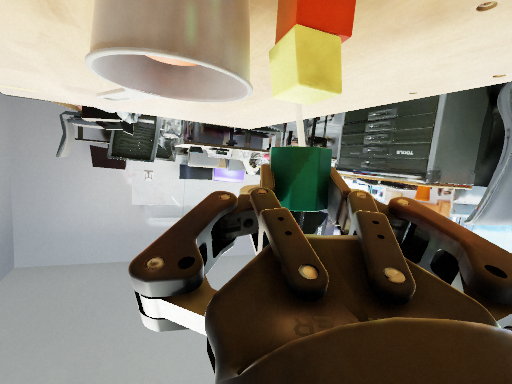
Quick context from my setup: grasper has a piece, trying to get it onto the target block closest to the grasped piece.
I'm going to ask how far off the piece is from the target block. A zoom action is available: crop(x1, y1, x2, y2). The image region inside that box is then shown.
crop(240, 60, 400, 220)
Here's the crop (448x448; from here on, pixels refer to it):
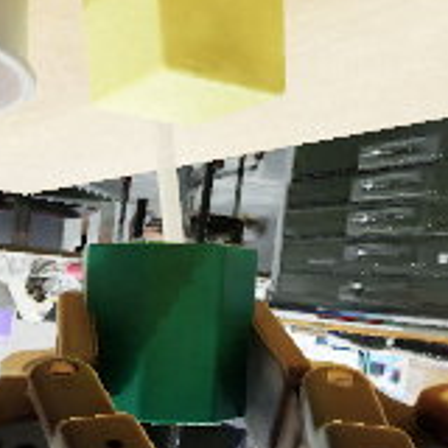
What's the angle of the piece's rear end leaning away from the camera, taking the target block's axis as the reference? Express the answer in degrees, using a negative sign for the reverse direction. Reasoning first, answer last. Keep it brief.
If it were straight, the piece would be seen about 87° from end-on
It's seen about 86° from end-on
Its rear end leans 87 - 86 = 1° towards the camera, so its leading end points away from the camera
=> -1
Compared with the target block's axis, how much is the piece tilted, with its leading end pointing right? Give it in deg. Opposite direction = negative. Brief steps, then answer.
Leading end at [167, 248]
30 mm back along its center line: [160, 378]
If it were straight, that would be at [153, 377]
The difference has a component of 7.3 px right
At about 4.33 px/mm, that's 7.3 / 4.33 = 1.7 mm
Its rear end leans asin(1.7 / 30) = 3° that way, so its leading end points left
=> -3
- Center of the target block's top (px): [180, 105]
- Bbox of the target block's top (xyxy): [89, 73, 287, 129]
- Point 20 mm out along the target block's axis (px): [170, 201]
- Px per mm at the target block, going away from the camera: 1.2
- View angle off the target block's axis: 76°
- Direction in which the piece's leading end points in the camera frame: [0.03, -0.99, -0.10]
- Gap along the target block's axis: 29.5 mm
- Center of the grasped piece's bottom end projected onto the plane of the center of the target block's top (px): [181, 114]
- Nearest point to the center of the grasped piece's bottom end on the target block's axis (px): [166, 245]
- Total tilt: 3°
